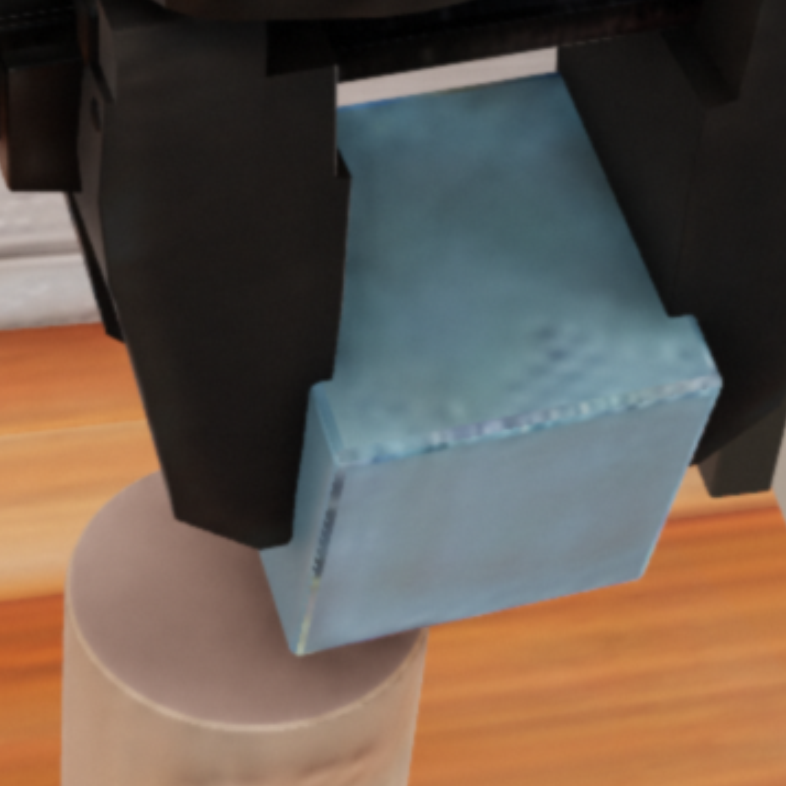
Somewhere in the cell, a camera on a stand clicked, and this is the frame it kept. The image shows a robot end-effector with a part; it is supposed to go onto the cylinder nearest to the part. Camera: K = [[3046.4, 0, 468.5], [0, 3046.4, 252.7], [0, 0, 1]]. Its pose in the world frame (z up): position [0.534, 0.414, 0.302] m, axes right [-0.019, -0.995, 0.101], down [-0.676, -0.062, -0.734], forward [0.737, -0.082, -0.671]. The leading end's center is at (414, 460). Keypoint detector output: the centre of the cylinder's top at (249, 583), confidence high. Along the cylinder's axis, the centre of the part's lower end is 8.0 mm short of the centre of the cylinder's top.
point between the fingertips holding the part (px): (434, 392)
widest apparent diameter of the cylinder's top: 366 px
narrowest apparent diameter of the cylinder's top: 276 px
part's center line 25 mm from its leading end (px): (459, 277)
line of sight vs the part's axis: 33.2°
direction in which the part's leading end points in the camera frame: [-0.15, 0.59, 0.80]
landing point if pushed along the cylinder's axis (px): (405, 527)
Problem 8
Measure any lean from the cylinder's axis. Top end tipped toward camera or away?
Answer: toward
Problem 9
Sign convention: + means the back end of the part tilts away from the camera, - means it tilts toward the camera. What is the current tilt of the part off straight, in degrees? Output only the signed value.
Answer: -10.9
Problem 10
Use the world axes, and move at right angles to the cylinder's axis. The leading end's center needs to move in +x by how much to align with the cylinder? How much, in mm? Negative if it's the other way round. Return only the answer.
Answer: -6.8
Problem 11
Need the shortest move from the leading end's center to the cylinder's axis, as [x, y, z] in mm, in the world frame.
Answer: [-6.8, 12.4, 0.0]
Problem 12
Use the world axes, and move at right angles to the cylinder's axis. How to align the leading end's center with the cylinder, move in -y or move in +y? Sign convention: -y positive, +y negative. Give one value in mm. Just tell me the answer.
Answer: -12.4
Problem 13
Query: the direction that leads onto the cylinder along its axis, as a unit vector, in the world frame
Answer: [0.00, 0.00, -1.00]
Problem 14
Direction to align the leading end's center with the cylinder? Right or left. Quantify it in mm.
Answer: left, 11.9 mm
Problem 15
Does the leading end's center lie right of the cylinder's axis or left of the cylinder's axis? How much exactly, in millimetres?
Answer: right, 11.9 mm
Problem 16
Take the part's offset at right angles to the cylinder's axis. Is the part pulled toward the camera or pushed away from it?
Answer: pushed
